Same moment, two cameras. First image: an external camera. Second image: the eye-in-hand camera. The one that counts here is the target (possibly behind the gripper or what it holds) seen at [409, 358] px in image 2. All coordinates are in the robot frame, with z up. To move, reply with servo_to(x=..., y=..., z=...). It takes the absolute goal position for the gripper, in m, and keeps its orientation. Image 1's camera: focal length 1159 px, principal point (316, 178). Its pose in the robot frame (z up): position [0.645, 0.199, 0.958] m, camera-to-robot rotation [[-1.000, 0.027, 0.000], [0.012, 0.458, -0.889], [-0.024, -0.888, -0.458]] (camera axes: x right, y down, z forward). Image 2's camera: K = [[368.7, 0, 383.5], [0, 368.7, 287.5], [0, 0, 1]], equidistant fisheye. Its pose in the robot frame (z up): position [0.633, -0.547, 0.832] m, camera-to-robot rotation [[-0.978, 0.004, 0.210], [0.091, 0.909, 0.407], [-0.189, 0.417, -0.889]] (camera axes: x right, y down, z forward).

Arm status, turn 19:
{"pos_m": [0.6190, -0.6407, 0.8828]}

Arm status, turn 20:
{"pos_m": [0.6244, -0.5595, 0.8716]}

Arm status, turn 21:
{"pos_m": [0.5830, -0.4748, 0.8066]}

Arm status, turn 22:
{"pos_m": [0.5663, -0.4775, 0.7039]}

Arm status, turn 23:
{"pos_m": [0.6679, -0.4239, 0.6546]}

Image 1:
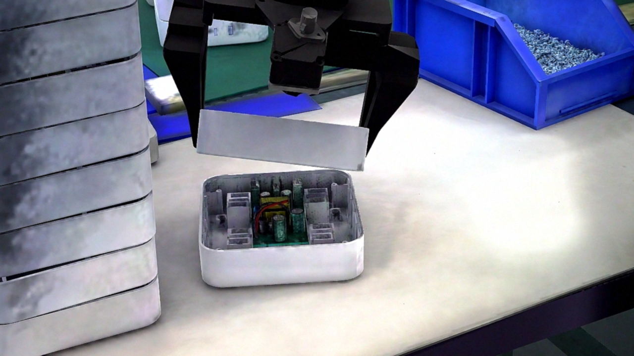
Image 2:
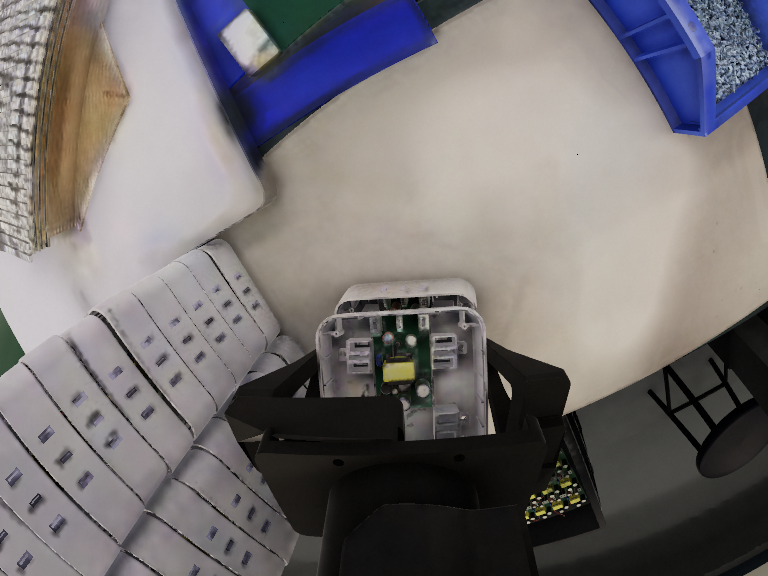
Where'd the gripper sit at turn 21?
[0.5830, -0.4748, 0.8066]

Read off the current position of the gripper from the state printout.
[0.6679, -0.4239, 0.6546]

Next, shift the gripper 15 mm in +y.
servo_to(x=0.6679, y=-0.4089, z=0.6546)
